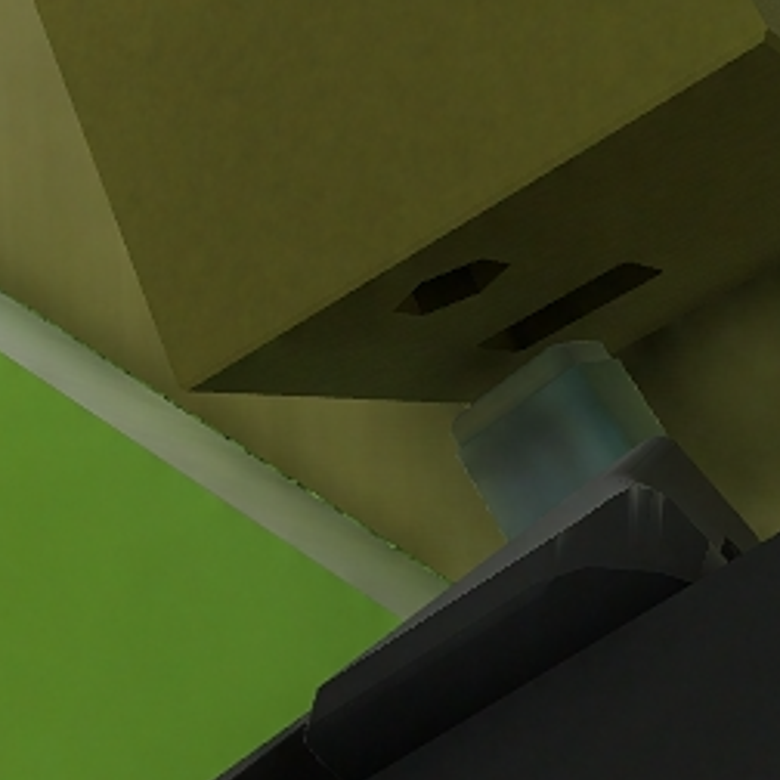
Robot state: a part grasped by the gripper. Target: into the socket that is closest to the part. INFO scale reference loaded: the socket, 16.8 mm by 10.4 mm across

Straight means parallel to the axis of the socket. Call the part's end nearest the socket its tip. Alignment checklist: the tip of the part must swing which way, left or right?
right
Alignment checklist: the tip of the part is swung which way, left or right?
left
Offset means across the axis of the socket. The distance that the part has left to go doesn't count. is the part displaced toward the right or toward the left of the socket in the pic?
toward the left
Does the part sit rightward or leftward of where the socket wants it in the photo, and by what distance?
Leftward, 7 mm
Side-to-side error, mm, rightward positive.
-7 mm
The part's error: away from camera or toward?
Away from the camera.
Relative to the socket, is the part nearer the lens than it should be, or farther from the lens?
Farther
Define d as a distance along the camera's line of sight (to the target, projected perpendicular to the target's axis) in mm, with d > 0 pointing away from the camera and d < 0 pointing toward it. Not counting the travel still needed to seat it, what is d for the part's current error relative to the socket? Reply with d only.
4
